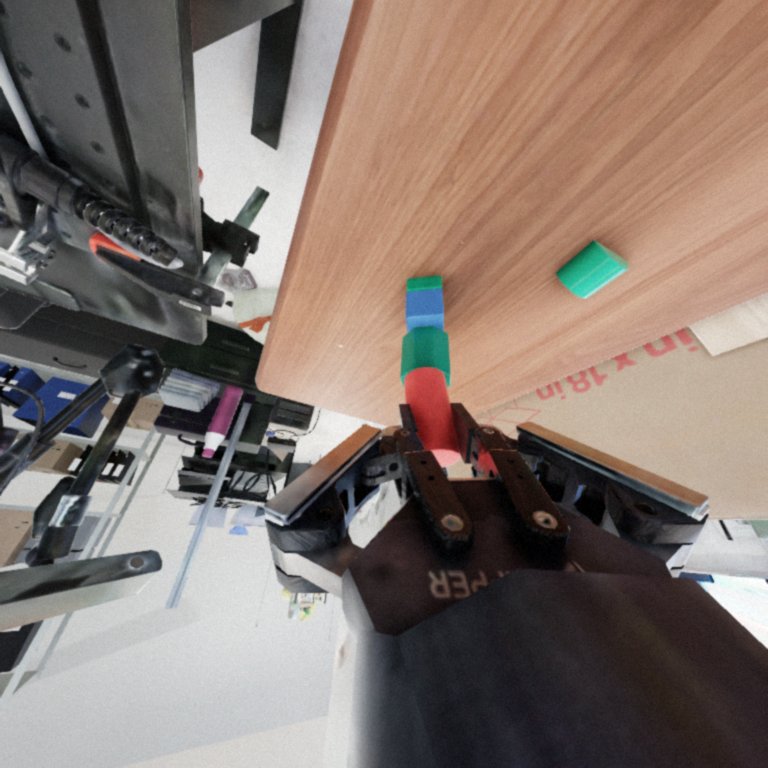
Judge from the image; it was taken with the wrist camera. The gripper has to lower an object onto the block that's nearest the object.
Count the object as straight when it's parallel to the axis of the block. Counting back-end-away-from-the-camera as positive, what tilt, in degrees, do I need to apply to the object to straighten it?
6.3 degrees

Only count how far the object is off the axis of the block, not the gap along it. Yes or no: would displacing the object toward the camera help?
No

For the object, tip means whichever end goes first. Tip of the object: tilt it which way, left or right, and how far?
5.4° to the right

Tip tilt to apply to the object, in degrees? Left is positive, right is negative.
-5.4°
